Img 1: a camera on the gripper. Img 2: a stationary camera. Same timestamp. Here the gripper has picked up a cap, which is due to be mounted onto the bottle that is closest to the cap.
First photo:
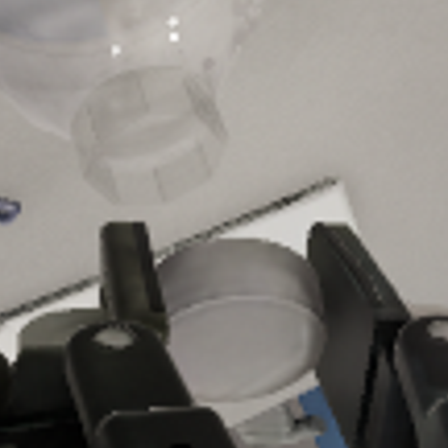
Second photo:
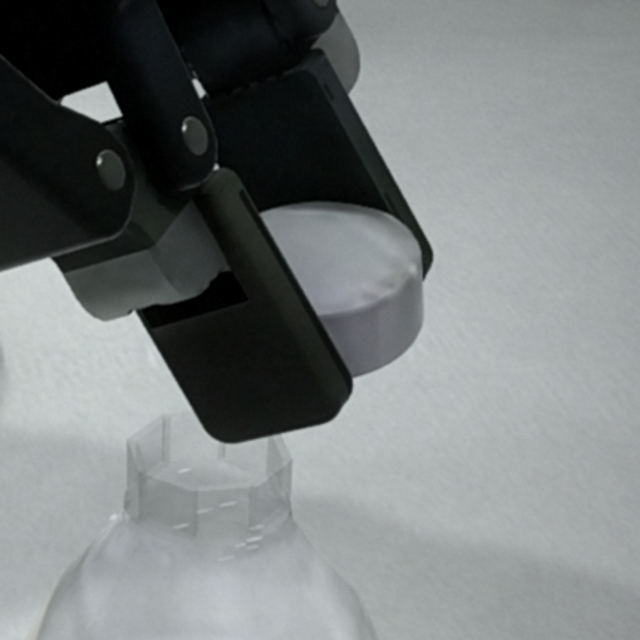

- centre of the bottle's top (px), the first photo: (156, 159)
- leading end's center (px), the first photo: (226, 294)
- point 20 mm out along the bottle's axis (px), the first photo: (187, 256)
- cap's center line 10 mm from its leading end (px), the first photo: (233, 344)
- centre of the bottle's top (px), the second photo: (208, 448)
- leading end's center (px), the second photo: (318, 325)
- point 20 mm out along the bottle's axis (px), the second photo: (212, 326)
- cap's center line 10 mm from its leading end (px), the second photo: (314, 266)
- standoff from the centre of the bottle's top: 1.93 cm
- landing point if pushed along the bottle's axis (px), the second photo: (312, 443)
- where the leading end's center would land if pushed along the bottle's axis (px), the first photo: (196, 204)
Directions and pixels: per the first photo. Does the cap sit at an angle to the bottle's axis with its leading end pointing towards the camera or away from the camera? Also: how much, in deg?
away, 6 degrees
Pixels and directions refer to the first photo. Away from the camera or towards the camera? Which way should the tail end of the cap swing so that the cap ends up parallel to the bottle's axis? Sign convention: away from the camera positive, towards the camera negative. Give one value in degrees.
6
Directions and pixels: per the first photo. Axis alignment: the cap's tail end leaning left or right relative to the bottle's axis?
left
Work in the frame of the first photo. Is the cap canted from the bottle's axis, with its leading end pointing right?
yes
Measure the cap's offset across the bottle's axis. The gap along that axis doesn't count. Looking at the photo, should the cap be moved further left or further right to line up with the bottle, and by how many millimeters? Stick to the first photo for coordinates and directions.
Further left, 4.0 mm
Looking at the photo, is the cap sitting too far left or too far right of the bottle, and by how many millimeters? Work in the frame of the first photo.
Too far right, 4.0 mm
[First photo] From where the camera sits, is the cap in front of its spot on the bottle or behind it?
behind
